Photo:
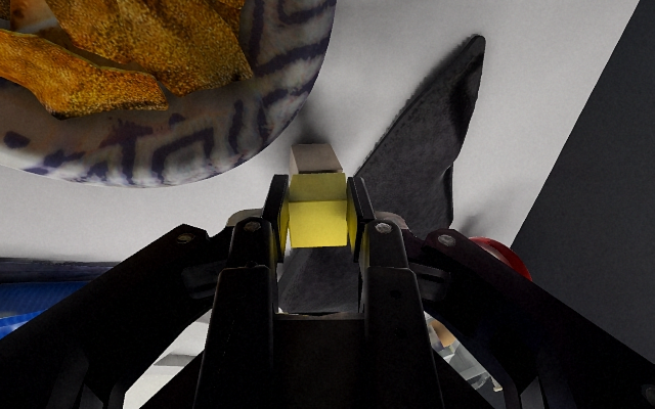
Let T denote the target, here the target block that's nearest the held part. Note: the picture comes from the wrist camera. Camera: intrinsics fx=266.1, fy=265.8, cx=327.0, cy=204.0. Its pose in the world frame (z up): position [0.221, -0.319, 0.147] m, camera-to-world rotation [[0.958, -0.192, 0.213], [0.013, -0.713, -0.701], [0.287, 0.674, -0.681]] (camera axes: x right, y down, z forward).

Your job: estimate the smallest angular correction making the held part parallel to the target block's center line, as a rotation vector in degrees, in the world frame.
[11, 14, 0]
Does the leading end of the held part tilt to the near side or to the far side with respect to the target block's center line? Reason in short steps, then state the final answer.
Leading end at (319, 195)
20 mm back along its center line: (319, 215)
If it were straight, that would be at (329, 219)
The difference has a component of 6.2 px to the near side
At about 1.24 px/mm, that's 6.2 / 1.24 = 5.0 mm
Its tail end leans asin(5.0 / 20) = 14° that way, so its leading end points to the far side
=> far side
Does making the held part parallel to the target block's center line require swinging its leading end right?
no
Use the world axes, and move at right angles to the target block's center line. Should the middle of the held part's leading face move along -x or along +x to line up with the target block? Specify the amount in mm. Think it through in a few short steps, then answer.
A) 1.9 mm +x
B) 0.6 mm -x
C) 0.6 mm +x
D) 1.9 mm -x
Move right ≈ 2.3 mm, along [0.96, 0.28, 0.00]
Move to the far side ≈ -1.0 mm, along [0.28, -0.96, 0.00]
x: 2.3 × 0.96 + -1.0 × 0.28 = 1.9 mm
=> A
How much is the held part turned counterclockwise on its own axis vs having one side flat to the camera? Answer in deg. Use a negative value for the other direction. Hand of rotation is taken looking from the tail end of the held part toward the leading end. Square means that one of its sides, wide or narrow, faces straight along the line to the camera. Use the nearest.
1
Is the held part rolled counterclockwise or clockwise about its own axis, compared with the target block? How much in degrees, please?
counterclockwise, 8°
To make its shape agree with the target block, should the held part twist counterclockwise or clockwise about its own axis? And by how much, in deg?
clockwise, 8°
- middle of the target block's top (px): (319, 184)
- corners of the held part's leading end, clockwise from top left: (291, 173), (345, 171), (344, 214), (295, 216)
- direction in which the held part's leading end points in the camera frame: [-0.04, -0.55, 0.83]
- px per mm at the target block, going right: 1.7
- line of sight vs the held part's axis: 32°
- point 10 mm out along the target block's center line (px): (323, 195)
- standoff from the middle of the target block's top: 7.1 mm
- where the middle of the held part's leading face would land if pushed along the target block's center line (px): (316, 187)
